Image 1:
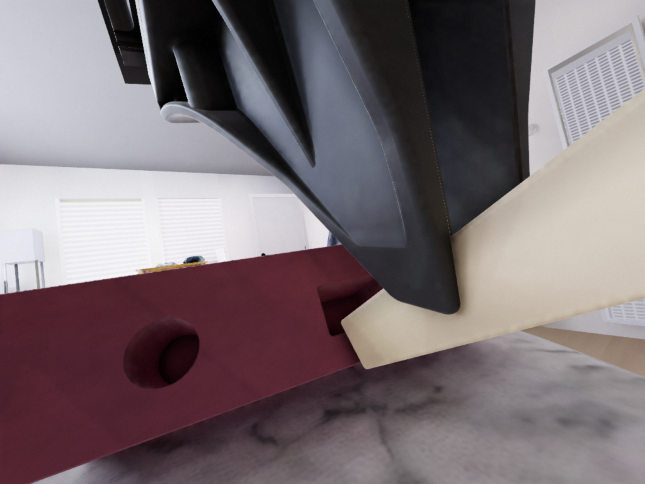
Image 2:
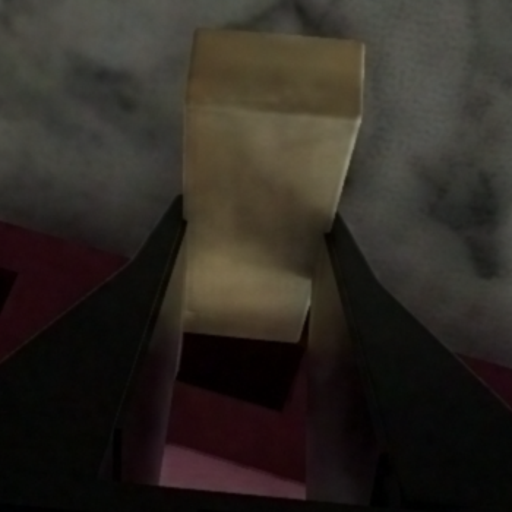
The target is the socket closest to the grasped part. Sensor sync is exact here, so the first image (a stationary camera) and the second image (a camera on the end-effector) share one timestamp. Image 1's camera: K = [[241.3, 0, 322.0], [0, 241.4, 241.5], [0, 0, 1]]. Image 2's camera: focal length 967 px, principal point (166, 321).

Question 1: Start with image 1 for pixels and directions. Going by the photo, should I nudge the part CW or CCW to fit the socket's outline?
Nudge it 11° CW.
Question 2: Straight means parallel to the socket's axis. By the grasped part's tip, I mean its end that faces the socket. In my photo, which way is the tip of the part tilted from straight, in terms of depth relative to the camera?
Toward the camera
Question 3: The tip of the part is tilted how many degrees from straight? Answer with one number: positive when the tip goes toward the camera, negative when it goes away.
+3°
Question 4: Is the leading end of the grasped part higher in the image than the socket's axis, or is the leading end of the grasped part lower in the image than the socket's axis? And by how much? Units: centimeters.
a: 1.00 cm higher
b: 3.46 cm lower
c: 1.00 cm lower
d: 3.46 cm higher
c
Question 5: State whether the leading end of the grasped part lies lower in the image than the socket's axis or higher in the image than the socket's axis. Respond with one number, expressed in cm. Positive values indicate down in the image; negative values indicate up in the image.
1.00
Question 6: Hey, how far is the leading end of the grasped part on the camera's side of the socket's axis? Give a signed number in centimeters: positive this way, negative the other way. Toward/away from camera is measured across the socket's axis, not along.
-0.02
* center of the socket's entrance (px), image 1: (359, 301)
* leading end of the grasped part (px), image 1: (382, 326)
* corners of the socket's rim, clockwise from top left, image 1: (315, 286), (382, 272), (400, 315), (330, 336)
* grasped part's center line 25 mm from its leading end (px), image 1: (437, 298)
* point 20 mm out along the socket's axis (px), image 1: (389, 281)
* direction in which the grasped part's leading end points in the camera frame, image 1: [-0.30, 0.53, 0.79]
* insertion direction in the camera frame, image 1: [-0.28, 0.47, 0.84]
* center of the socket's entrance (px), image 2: (235, 361)
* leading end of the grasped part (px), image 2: (242, 308)
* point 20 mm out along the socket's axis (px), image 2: (247, 316)
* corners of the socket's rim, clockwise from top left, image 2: (186, 311), (306, 347), (288, 413), (163, 376)
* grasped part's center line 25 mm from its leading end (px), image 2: (250, 249)
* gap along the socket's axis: 0.51 cm
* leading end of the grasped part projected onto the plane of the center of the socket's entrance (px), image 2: (239, 320)
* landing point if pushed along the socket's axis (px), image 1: (374, 329)
